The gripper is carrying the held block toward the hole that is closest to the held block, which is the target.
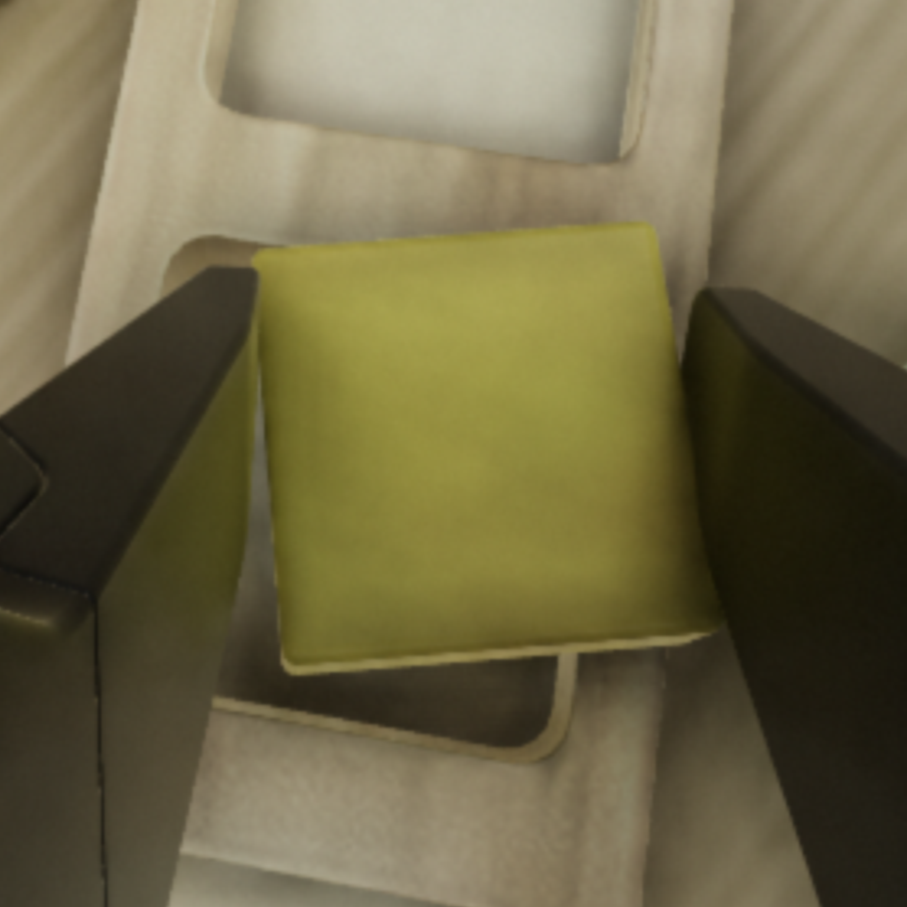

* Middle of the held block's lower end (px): x=462, y=459
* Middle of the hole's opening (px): x=358, y=486
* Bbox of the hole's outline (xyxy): [82, 227, 623, 774]
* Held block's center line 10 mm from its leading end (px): x=478, y=431
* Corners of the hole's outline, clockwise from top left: x=172, y=227, x=623, y=296, x=565, y=774, x=82, y=684
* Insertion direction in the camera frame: [0.06, 0.24, 0.97]
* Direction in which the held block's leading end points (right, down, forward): [0.00, 0.34, 0.94]
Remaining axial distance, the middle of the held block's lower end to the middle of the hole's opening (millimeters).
Can't tell exactly from nearly end-on: about 0 to 8 mm. A look from the side would help.
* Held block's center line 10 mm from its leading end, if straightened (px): x=470, y=445
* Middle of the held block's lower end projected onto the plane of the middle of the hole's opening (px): x=459, y=466
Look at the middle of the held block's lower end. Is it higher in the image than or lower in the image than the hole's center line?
Higher
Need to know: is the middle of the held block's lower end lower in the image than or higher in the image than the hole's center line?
Higher
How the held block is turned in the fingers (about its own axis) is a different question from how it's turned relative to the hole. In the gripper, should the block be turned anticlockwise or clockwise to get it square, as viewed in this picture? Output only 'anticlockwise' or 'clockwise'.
clockwise
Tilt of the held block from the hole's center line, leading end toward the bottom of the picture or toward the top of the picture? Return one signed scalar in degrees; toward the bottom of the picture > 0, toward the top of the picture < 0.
6
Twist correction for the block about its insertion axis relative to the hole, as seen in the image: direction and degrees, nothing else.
clockwise 14°
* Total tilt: 7°
